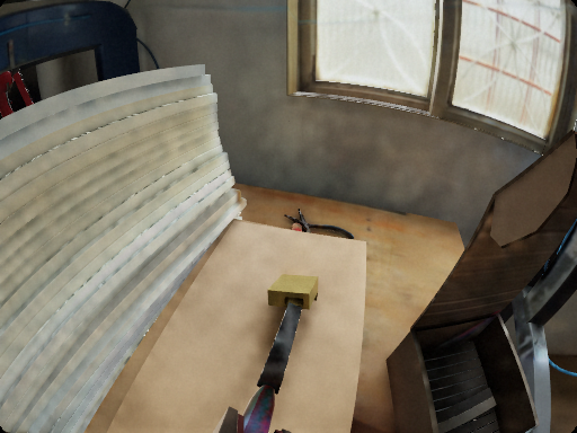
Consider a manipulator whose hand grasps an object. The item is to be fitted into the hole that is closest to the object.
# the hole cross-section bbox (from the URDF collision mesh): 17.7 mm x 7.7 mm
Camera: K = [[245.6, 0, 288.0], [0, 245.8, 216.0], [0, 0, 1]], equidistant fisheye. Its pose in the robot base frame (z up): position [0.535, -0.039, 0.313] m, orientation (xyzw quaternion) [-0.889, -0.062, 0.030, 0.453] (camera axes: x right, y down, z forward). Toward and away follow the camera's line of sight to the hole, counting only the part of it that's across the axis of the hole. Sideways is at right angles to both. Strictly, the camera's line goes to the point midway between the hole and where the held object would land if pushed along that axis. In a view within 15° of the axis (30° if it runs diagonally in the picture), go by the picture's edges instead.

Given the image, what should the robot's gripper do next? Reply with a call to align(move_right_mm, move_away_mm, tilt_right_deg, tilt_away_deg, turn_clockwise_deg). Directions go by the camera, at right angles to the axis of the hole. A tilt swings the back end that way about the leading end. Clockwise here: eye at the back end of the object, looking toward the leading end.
align(-3.1, -2.9, -7, 2, -25)
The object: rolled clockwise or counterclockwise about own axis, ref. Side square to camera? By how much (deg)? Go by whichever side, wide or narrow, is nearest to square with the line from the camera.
9° clockwise
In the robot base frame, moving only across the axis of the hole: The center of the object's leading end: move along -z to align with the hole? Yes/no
no
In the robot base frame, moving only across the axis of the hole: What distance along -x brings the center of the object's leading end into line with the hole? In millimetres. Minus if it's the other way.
1.7
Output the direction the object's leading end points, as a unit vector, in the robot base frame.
[0.05, 0.89, -0.46]
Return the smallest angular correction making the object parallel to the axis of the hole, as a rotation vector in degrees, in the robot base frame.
[-1, -3, -6]
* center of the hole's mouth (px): (294, 301)
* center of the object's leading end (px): (295, 306)
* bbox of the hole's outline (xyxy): [284, 296, 303, 306]
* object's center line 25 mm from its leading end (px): (290, 320)
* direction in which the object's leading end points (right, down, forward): [0.17, -0.14, 0.98]
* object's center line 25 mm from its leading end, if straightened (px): (287, 319)
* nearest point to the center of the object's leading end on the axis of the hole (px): (293, 301)
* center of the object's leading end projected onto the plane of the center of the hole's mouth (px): (295, 305)
